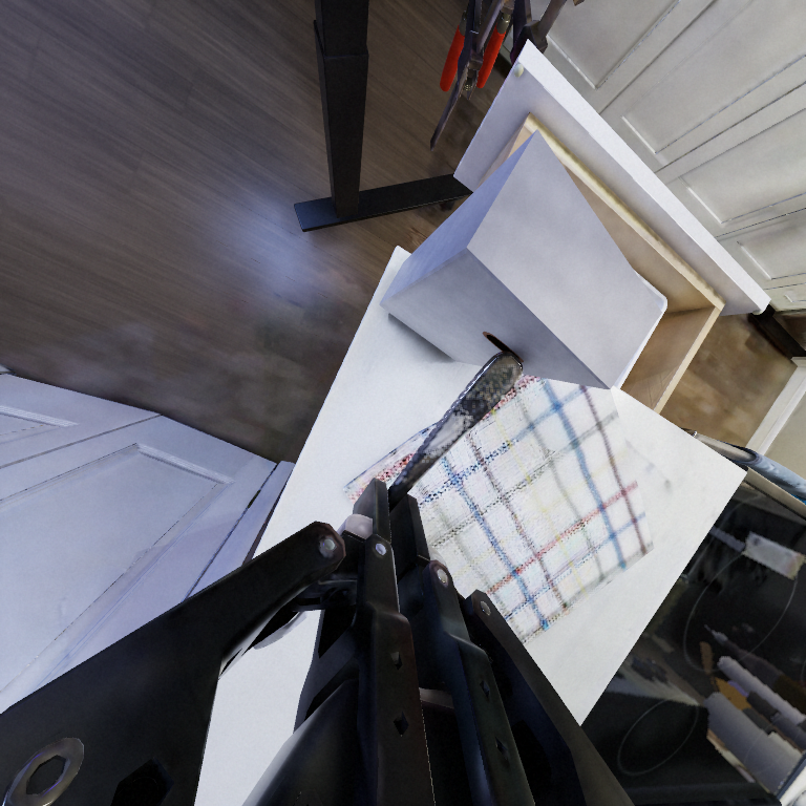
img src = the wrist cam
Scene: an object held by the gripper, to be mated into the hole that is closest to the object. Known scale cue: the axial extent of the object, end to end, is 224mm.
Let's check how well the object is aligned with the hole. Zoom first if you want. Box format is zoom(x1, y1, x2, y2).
zoom(370, 300, 590, 520)
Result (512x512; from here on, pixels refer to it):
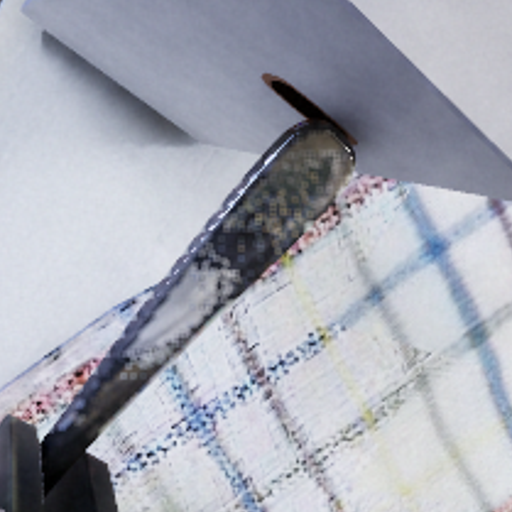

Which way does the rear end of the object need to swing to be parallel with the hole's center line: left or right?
Right

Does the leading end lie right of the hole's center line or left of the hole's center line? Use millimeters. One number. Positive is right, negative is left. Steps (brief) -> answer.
Leading end at (341, 133), hole at (309, 110)
Gap along the axis ≈ 0.9 mm
Pushed straight in, it lands at (343, 128)
Its miss has a component of 38.7 px right
Scale that way ≈ 5.34 px/mm
Offset = 38.7 / 5.34 = 7.2 mm
=> 7.2

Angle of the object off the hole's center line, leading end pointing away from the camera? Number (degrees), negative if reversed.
-4

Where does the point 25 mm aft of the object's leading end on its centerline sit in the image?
(252, 231)

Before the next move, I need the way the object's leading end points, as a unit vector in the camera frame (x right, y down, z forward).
[0.63, -0.76, -0.18]

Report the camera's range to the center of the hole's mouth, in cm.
12.3 cm

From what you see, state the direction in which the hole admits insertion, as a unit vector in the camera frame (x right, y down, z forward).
[0.52, -0.85, -0.07]

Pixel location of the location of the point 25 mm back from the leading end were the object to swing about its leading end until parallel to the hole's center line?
(271, 243)
